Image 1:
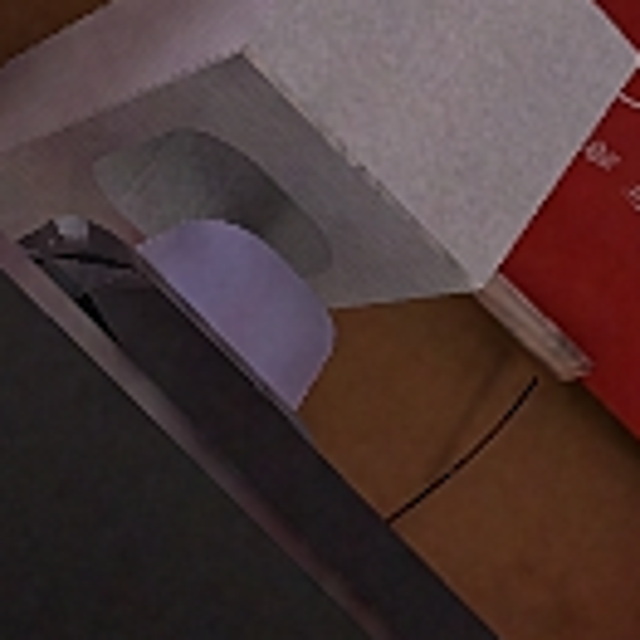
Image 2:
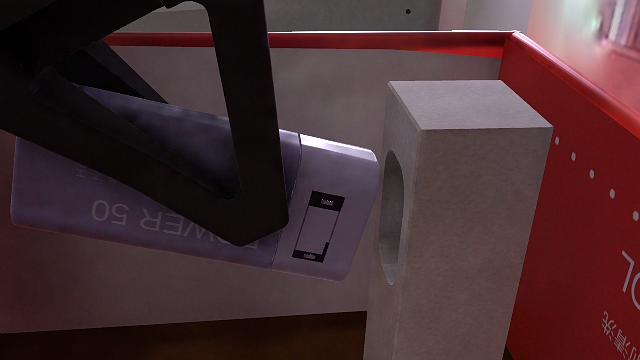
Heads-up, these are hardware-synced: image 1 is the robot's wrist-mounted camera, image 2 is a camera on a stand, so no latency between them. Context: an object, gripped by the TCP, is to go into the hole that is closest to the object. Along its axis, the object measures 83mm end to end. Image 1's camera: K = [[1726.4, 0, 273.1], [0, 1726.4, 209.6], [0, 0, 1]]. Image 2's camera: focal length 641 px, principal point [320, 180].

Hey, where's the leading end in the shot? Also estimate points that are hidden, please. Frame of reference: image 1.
[197, 313]

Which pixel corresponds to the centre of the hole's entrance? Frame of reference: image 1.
[207, 214]

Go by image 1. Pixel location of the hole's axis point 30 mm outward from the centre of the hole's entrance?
[40, 424]

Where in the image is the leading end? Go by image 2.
[356, 216]

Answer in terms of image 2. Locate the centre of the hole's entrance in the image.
[390, 218]

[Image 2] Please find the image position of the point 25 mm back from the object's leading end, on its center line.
[264, 198]

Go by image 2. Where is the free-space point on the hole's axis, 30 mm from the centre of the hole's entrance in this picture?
[281, 222]

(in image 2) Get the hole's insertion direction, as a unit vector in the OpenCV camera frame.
[0.99, -0.03, 0.13]

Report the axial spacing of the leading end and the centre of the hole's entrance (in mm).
10.6 mm

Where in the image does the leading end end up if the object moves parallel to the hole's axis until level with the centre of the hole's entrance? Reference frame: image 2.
[395, 215]

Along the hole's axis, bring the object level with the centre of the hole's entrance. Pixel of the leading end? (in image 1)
[254, 240]

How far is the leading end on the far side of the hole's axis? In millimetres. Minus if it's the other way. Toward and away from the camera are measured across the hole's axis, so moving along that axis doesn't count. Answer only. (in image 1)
-2.4

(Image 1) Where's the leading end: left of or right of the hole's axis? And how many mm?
Right, 5.8 mm

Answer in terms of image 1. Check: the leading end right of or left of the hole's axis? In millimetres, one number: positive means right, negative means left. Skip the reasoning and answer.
5.8

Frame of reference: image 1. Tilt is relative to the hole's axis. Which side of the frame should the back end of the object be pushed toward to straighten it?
Left

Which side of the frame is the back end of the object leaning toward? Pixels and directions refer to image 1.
Right

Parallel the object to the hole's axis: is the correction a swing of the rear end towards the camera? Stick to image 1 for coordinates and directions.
No

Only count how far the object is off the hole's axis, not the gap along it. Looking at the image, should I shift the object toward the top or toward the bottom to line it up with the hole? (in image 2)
Shift it toward the bottom of the image.

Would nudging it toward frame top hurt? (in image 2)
Yes
